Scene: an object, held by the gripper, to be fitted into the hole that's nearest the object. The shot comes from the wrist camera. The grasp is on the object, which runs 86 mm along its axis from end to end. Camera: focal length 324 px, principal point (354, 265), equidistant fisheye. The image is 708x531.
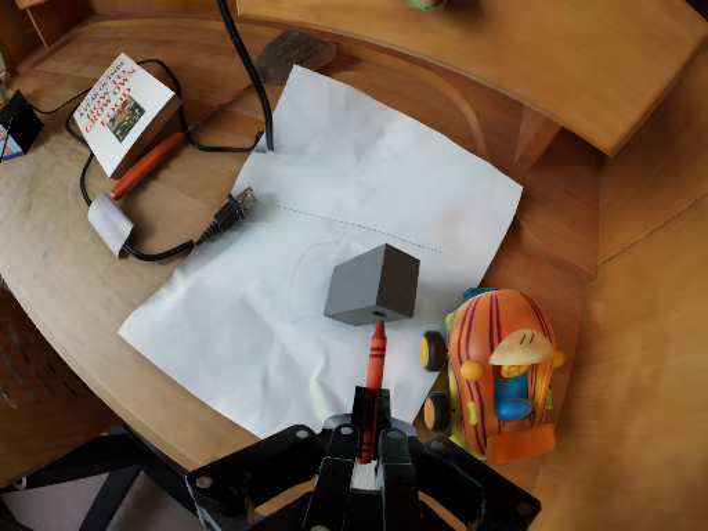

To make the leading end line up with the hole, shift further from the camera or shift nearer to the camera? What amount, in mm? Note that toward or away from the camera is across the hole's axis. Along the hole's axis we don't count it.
Hard to tell from this view: probably between 10.0 mm nearer and 3.0 mm further. I'd look again from closer, or from another side.

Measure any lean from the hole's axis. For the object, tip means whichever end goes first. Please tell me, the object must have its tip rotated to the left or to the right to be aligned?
To the right.
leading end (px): (381, 320)
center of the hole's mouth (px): (381, 314)
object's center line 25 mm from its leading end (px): (376, 361)
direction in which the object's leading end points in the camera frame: [0.12, -0.93, 0.35]
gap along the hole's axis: 1.3 mm
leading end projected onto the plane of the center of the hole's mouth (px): (381, 317)
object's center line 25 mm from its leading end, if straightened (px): (374, 360)
